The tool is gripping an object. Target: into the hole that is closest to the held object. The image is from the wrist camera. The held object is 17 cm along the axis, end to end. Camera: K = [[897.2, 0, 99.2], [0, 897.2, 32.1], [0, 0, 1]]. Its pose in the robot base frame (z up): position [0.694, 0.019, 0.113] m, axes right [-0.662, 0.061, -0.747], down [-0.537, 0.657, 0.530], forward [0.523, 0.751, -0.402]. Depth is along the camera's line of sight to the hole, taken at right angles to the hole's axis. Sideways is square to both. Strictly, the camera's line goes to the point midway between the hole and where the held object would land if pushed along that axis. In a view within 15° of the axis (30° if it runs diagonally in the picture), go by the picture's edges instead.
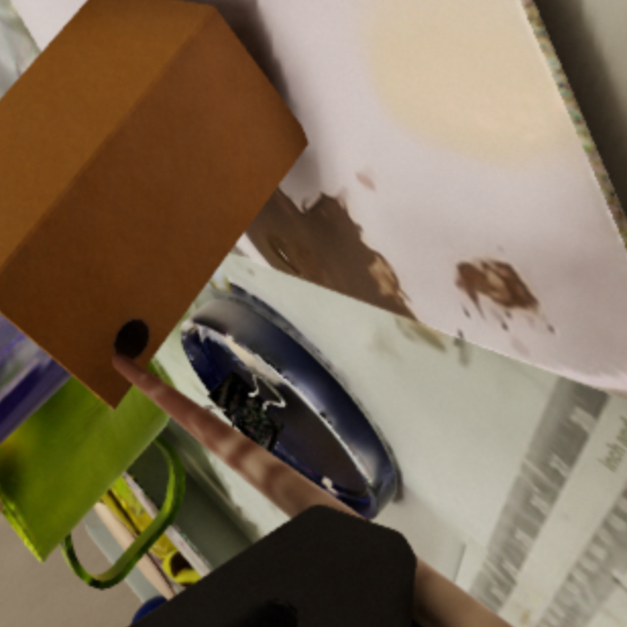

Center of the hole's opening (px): (132,339)
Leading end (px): (115,358)
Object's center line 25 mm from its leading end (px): (176,405)
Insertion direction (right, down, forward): [-0.54, -0.13, 0.83]
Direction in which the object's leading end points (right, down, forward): [-0.41, 0.00, 0.91]
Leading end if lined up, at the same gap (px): (136,343)
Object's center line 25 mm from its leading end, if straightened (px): (194,419)
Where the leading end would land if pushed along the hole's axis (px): (111,355)

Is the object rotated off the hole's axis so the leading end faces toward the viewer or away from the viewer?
Away

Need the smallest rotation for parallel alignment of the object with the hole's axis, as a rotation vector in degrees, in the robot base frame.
[2, -3, -11]

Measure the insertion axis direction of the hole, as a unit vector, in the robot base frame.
[0.86, 0.51, 0.00]

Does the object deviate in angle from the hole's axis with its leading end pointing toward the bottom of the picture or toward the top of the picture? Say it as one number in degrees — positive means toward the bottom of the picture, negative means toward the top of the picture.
0

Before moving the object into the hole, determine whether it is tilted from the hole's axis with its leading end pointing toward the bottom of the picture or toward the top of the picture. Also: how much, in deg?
0°

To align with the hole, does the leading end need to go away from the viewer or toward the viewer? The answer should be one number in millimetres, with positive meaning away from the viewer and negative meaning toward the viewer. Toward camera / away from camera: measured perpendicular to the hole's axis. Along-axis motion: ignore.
+2.4

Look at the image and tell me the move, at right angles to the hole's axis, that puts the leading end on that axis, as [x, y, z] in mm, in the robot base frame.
[-0.4, 0.6, -5.3]
